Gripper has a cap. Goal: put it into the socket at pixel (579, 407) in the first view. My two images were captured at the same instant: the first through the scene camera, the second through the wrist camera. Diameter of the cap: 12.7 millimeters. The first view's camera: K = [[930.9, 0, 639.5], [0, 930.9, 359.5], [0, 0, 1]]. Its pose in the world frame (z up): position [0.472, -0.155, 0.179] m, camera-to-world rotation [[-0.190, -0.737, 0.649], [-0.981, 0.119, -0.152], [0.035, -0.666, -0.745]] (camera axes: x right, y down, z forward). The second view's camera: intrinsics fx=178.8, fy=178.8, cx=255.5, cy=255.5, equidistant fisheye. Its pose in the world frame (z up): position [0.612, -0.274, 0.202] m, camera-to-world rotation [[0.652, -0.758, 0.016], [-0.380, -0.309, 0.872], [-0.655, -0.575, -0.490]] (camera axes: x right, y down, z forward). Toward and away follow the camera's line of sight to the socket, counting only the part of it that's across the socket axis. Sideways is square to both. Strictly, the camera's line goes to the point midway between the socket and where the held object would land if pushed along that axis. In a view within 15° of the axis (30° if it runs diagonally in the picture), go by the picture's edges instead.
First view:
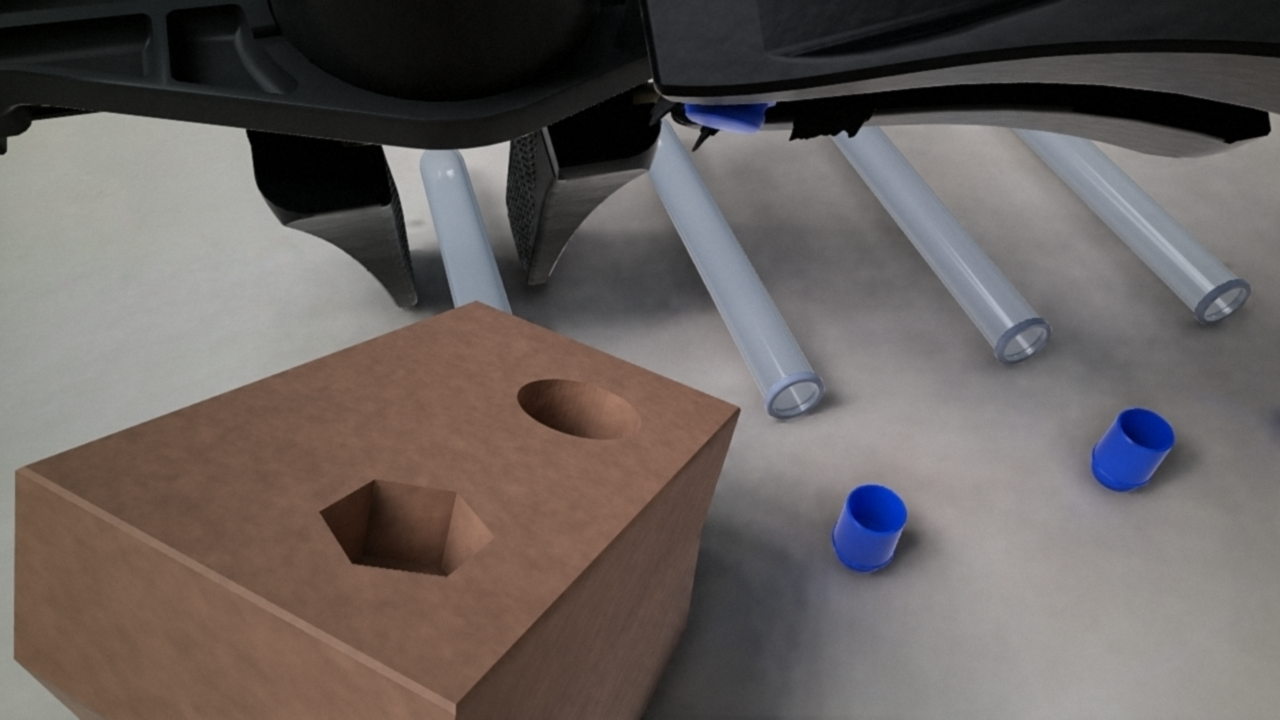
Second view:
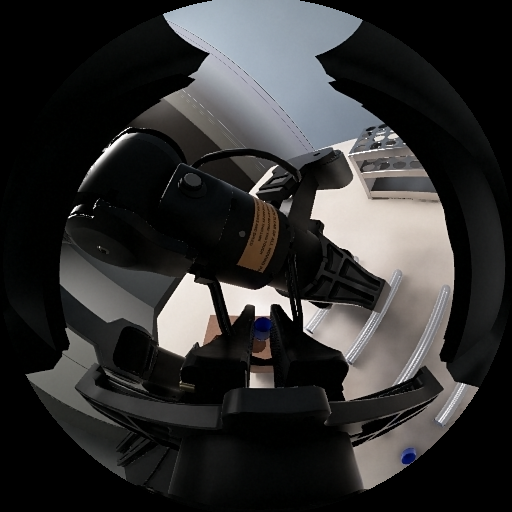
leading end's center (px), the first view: (721, 125)
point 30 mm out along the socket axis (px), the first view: (633, 199)
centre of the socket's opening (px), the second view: (256, 344)
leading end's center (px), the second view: (262, 335)
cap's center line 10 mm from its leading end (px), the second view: (262, 328)
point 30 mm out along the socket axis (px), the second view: (249, 333)
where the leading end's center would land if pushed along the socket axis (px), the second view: (270, 349)
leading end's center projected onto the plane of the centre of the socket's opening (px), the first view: (645, 393)

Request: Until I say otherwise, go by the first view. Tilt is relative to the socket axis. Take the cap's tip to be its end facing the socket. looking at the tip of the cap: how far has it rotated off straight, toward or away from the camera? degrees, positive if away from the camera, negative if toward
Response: -14°

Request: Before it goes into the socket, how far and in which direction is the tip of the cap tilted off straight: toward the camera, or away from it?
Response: 14° toward the camera

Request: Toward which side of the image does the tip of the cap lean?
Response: Right

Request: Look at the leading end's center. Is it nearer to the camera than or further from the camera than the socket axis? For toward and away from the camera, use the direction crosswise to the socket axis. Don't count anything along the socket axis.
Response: further

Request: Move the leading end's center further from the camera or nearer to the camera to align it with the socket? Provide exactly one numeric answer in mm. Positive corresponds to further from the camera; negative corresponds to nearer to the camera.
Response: -11

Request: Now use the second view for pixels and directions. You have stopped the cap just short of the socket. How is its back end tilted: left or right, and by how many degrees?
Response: Right, 15°

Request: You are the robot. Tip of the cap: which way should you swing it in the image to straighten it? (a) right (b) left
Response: a
